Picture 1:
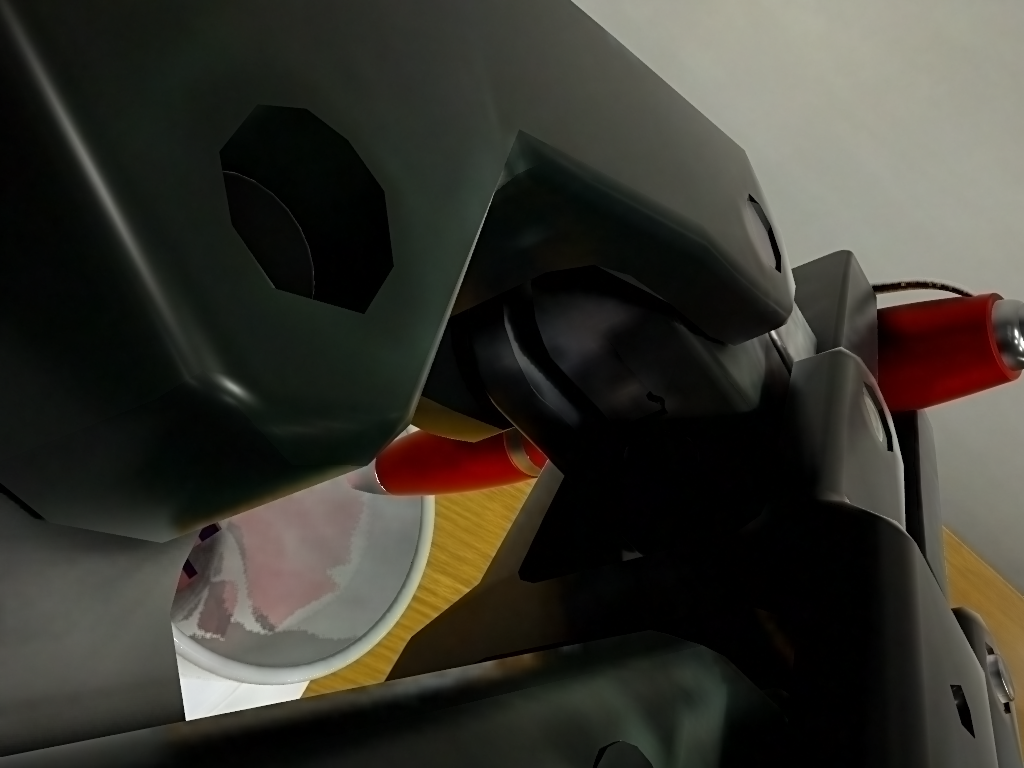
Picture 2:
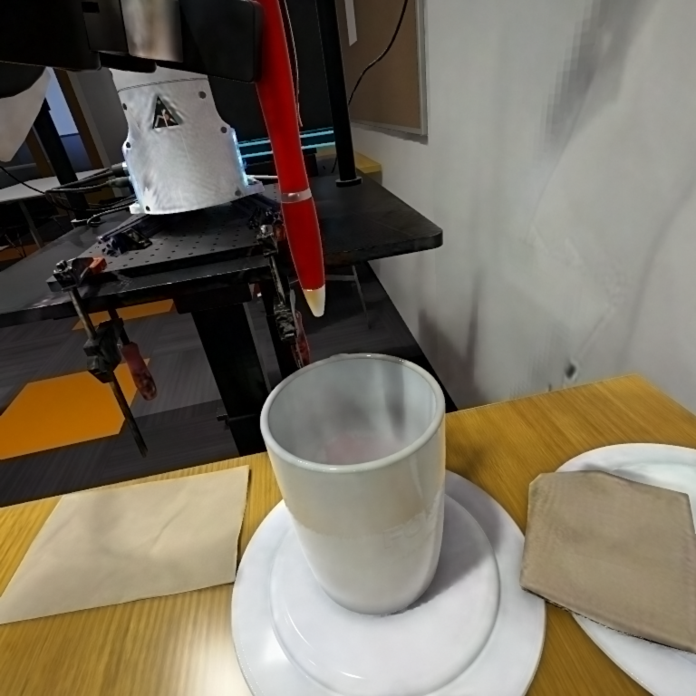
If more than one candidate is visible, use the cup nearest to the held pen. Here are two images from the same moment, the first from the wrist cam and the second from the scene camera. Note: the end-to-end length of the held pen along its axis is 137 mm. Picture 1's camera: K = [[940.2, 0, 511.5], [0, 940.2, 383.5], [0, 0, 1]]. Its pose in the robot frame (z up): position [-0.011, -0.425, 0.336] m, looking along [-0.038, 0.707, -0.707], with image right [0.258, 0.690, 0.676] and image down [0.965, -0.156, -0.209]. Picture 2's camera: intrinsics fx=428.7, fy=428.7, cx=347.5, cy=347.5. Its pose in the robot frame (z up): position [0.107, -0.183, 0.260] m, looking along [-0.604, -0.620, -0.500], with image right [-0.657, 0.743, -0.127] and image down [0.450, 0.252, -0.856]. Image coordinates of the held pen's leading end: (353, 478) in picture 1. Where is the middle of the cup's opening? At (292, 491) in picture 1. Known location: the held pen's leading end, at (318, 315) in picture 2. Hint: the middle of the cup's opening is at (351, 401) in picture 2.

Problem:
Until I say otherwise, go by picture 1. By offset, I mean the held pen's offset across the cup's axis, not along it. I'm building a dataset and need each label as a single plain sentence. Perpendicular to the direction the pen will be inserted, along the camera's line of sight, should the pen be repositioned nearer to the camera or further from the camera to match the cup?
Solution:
It should be repositioned further from the camera.
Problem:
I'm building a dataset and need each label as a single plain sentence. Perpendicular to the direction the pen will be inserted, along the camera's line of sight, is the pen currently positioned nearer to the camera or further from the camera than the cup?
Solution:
It is positioned nearer to the camera.
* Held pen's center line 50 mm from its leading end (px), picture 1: (526, 440)
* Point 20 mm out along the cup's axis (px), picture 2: (345, 366)
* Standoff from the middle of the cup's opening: 44 mm
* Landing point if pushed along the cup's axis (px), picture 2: (333, 393)
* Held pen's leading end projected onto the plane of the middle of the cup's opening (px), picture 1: (248, 504)
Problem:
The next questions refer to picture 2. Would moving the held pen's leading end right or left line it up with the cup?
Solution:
Right
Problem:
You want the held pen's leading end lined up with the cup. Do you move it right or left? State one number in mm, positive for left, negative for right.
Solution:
-8
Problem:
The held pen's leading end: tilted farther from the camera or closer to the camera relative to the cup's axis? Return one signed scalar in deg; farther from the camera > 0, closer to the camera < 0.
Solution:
0.7
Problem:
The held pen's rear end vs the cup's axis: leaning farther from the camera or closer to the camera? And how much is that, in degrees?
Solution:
Closer, 0.7°
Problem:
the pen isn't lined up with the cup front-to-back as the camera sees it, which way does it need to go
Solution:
forward, toward the camera
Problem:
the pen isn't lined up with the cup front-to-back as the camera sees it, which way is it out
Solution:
back, away from the camera
